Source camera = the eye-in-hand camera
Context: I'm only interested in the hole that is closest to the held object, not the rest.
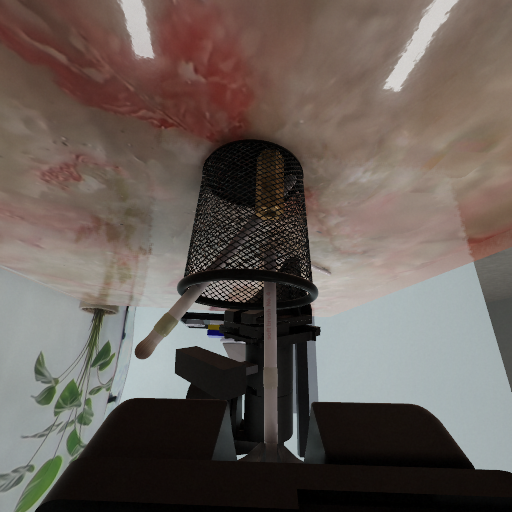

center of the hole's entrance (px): [269, 213]
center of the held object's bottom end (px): [269, 248]
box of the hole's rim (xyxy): [262, 209, 276, 216]
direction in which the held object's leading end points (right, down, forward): [0.01, -0.96, 0.28]
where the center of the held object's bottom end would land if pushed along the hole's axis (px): [270, 217]

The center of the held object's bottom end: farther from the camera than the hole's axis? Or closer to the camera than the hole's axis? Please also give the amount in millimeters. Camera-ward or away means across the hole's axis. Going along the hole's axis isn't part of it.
farther, 4.9 mm

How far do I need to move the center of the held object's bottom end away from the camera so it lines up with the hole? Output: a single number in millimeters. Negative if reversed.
-4.9

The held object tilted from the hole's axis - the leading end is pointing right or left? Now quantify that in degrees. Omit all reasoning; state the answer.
left, 1°

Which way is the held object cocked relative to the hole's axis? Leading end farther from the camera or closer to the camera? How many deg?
closer, 6°

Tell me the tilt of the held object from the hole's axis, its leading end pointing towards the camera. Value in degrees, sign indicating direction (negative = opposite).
6
